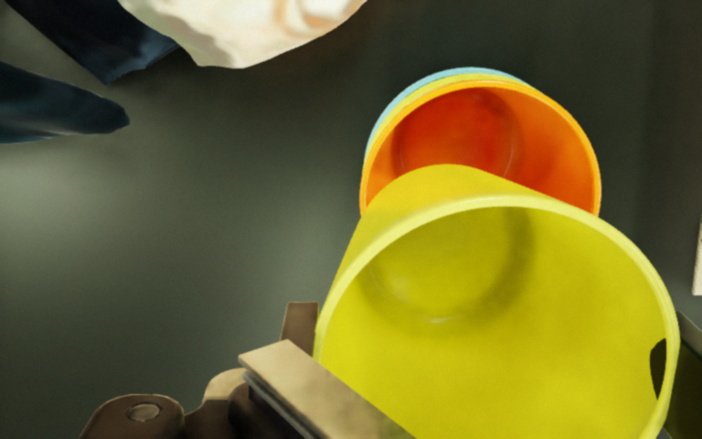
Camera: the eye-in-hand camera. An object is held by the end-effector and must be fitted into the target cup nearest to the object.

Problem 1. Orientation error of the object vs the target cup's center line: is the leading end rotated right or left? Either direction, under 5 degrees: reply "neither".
neither
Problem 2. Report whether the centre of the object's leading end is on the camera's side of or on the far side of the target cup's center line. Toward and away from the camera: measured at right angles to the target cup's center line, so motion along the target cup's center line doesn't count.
Far side
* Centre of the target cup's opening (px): x=479, y=201
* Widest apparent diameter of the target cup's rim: 230 px
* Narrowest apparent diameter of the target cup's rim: 215 px
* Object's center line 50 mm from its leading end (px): x=467, y=310
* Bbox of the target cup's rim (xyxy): [365, 86, 595, 305]
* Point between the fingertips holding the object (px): x=473, y=329
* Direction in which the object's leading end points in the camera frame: [-0.01, -0.28, 0.96]
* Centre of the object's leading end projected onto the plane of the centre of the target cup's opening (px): x=440, y=241
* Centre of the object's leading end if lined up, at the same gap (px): x=481, y=206
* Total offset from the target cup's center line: 18 mm
